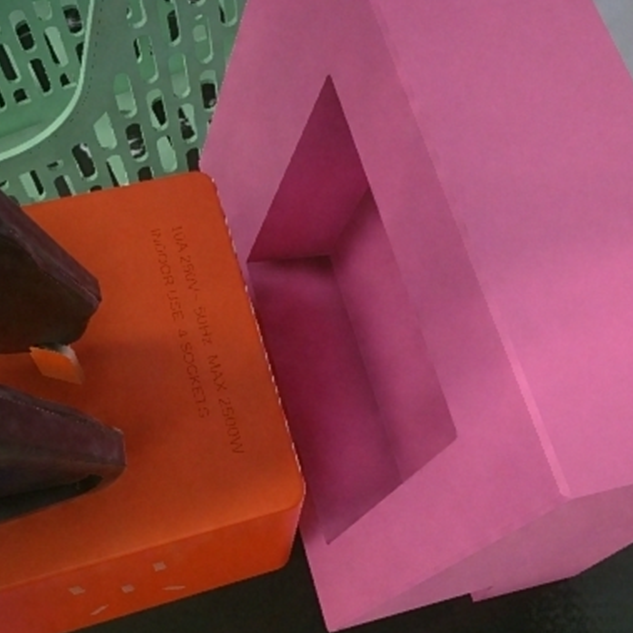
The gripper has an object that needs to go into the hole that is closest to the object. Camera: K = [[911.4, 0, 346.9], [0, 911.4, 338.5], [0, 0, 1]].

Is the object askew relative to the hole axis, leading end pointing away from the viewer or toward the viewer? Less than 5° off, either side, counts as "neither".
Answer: Toward
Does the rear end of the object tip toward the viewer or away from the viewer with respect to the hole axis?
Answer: Away
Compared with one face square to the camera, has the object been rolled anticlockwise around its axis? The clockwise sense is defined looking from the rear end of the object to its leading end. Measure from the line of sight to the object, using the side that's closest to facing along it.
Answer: Yes
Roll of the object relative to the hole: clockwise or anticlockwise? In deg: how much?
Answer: 1° clockwise
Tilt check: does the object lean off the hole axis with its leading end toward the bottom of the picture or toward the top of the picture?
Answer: Up
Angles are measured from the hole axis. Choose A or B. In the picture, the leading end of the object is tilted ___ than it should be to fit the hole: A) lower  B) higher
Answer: B
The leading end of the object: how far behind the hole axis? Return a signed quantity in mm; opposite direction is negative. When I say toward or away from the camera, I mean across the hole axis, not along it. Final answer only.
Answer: 19.8
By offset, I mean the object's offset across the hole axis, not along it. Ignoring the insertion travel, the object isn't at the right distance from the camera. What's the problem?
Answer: It's too far from the camera.
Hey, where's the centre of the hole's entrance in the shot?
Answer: [327, 329]
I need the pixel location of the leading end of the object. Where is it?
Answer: [256, 383]
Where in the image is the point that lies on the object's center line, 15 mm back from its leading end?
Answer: [177, 404]
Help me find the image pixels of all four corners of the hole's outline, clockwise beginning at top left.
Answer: [329, 70], [459, 437], [326, 546], [245, 262]
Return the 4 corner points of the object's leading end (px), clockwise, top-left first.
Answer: [212, 168], [310, 498], [292, 561], [221, 309]
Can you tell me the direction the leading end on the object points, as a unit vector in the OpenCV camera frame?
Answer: [0.95, -0.24, 0.20]
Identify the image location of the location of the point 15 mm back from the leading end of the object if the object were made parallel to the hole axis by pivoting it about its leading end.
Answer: [177, 396]
